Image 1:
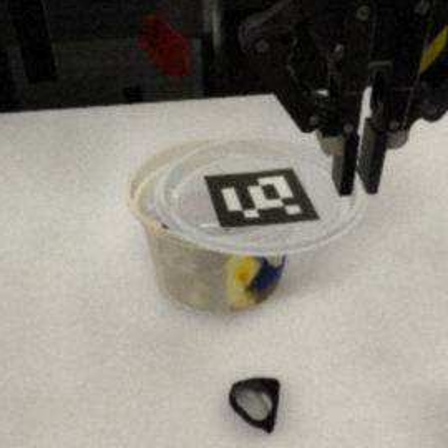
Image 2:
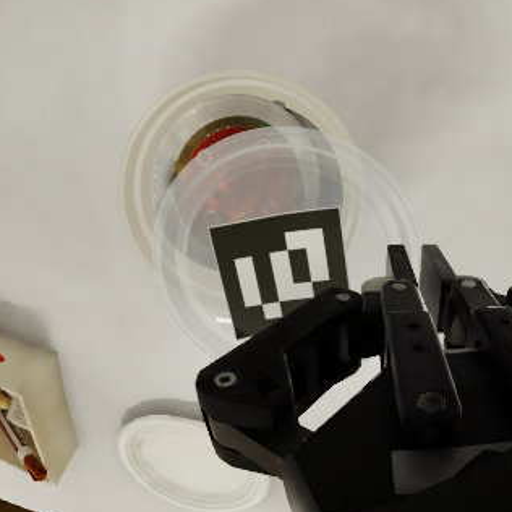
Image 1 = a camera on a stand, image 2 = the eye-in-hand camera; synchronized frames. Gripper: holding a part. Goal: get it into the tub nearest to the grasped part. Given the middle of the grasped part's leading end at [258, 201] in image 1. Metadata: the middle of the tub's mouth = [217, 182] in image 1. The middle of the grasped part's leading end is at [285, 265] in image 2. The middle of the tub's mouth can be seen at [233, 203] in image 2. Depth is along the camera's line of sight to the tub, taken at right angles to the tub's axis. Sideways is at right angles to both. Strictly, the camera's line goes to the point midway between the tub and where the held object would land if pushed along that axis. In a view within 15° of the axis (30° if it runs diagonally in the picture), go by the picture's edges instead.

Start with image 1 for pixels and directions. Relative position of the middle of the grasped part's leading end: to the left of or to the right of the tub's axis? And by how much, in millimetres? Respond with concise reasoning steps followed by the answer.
Leading end at [258, 201], tub at [217, 182]
Gap along the axis ≈ 3.5 mm
Pushed straight in, it lands at [258, 206]
Its miss has a component of 40.5 px to the right
Scale that way ≈ 1.67 px/mm
Offset = 40.5 / 1.67 = 24.3 mm
Answer: Right, 24.3 mm
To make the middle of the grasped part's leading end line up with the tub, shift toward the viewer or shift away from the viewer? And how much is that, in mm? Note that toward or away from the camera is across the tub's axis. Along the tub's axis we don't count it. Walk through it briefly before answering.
Image 1: leading end at [258, 201], tub at [217, 182]
Image 2: leading end at [285, 265], tub at [233, 203]
Let g be the gap along the axis, d the offset away from image 1's camera, and s the offset to the right in image 1
s ≈ 24.3 mm
In image 1 it looks -11.1 mm out along the axis: 0.85 g + 0.53 d - 0.02 s = -11.1
In image 2 it looks 5.0 mm out along the axis: 0.35 g - 0.72 d - 0.6 s = 5.0
Solving: g = 3.4 mm, d = -25.5 mm
Answer: Away, 25.5 mm
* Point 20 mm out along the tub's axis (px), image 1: [217, 153]
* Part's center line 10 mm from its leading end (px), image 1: [258, 186]
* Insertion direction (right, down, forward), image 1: [0.06, 0.71, 0.70]
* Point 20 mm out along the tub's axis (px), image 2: [221, 216]
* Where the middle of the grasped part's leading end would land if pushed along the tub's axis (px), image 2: [286, 262]
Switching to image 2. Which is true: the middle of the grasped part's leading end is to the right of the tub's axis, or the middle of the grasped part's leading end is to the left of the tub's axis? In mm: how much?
Right, 32.6 mm
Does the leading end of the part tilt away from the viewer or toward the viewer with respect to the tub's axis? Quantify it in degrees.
Away, 1°
